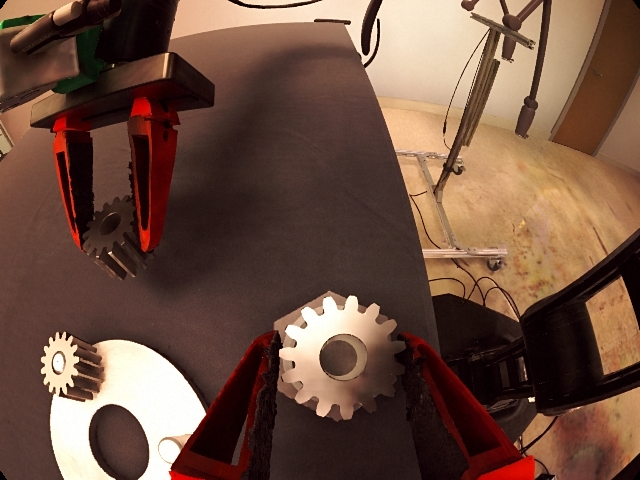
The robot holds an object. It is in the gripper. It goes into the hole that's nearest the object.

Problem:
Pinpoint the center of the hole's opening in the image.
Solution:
(333, 352)
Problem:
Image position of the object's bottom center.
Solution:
(338, 358)
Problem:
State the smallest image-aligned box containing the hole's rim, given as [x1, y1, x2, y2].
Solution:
[288, 311, 377, 396]
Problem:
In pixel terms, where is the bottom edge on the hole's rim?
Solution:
(334, 396)
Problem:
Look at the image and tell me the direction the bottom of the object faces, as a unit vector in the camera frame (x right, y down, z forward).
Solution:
[0.00, 0.43, 0.90]
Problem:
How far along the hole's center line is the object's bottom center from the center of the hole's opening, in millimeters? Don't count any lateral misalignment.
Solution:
Can't tell exactly when looking along the axis: about 10 to 24 mm. A side view would help.
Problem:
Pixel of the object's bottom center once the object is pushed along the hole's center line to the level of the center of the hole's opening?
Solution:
(335, 365)
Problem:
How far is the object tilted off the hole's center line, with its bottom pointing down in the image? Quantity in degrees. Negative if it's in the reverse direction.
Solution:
-10
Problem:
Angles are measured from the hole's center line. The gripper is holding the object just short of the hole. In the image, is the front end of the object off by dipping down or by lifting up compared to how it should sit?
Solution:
up
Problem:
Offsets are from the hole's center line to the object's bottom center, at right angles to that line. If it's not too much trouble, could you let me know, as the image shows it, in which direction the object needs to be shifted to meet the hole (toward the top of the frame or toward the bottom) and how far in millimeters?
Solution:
Toward the top of the frame, 6 mm
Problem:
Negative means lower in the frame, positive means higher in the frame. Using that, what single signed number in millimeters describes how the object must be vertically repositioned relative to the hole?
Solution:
+6 mm
